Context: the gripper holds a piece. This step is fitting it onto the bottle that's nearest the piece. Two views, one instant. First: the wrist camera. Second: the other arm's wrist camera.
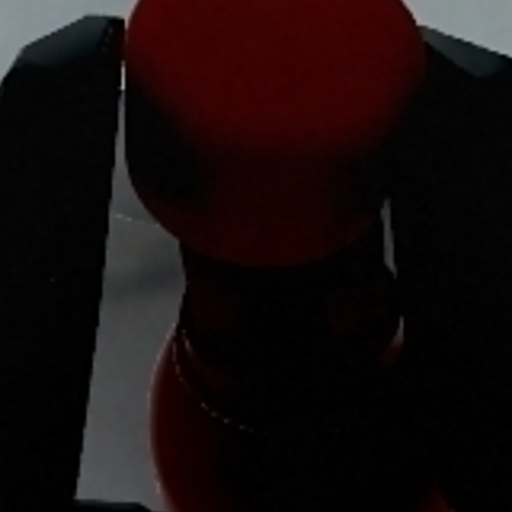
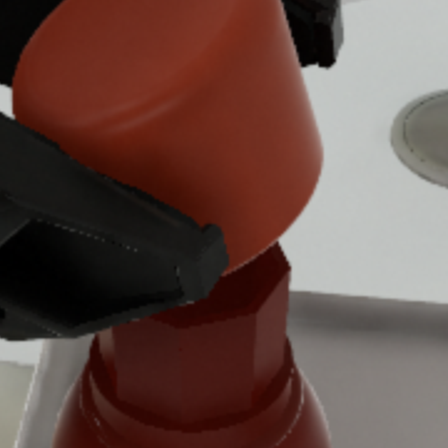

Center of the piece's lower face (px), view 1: (257, 152)
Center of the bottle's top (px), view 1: (279, 206)
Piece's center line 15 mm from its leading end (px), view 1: (271, 64)
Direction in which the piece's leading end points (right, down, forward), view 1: [-0.03, 0.65, 0.76]
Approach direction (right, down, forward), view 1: [0.15, 0.85, 0.51]
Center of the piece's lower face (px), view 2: (200, 195)
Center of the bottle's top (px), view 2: (191, 260)
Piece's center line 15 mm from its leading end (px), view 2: (151, 76)
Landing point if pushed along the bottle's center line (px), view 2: (201, 253)
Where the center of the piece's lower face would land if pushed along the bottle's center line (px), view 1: (264, 205)

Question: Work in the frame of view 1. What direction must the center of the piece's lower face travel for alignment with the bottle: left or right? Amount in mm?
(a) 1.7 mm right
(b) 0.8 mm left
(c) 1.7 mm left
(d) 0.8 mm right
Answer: a

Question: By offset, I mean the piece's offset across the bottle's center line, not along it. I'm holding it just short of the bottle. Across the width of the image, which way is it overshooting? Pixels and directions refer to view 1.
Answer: To the left.

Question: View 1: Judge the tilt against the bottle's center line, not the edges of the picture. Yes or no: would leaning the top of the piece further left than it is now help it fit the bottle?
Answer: yes

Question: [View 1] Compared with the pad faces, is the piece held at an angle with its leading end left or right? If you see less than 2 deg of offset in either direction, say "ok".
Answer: ok

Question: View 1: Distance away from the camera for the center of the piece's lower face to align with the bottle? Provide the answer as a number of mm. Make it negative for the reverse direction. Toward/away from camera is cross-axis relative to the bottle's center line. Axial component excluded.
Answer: -0.5

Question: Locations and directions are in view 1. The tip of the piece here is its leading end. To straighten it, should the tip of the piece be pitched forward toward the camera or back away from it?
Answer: The tip should be pitched forward toward the camera.
